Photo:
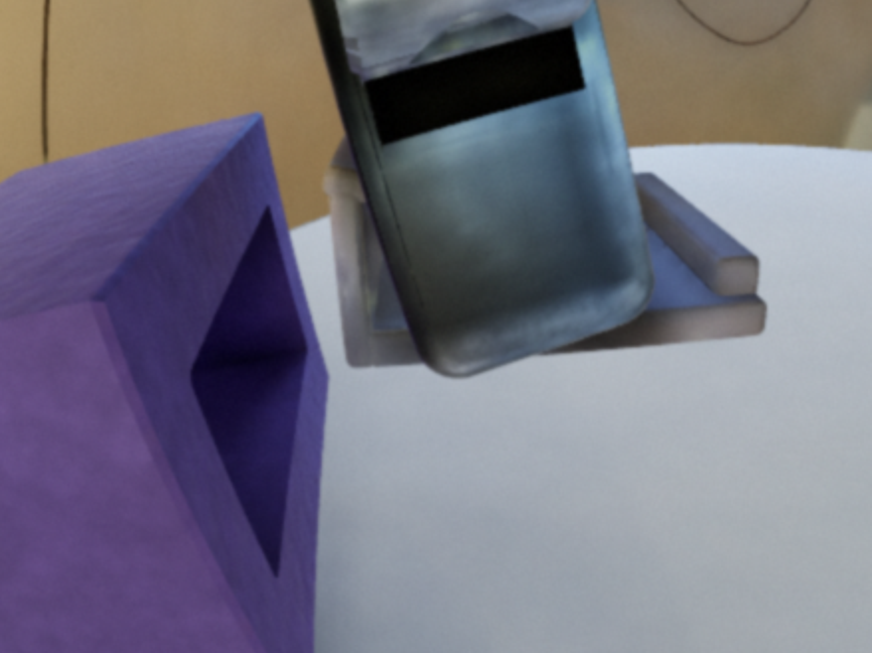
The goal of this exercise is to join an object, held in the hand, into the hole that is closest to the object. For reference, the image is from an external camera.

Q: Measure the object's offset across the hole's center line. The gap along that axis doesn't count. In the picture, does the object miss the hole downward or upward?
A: It misses upward in the picture.
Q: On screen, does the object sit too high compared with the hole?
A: Yes
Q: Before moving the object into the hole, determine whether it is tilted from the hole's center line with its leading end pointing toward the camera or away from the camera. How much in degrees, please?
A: 0°
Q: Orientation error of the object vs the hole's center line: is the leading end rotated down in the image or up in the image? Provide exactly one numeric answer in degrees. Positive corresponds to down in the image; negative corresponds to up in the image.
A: -8
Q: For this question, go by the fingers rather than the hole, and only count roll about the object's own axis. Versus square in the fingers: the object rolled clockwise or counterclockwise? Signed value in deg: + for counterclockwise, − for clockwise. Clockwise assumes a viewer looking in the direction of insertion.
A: 1
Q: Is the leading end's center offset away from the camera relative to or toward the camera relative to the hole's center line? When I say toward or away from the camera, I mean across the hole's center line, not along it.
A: away
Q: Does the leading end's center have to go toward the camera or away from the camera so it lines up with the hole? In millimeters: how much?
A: 11.5 mm toward
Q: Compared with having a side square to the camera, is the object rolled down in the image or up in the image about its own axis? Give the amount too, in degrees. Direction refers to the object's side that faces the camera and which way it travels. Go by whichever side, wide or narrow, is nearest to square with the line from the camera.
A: 16° down
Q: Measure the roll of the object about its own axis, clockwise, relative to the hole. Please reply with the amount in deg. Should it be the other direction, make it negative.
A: 1
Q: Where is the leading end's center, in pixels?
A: (349, 208)
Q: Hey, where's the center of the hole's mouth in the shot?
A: (265, 358)
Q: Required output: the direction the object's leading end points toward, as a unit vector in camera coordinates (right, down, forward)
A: [-0.97, 0.05, -0.22]
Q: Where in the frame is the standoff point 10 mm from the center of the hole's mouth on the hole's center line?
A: (359, 339)
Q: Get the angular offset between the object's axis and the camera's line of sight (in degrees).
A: 84
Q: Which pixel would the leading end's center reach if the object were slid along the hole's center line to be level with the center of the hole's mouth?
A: (263, 225)
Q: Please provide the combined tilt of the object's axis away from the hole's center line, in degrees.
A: 8
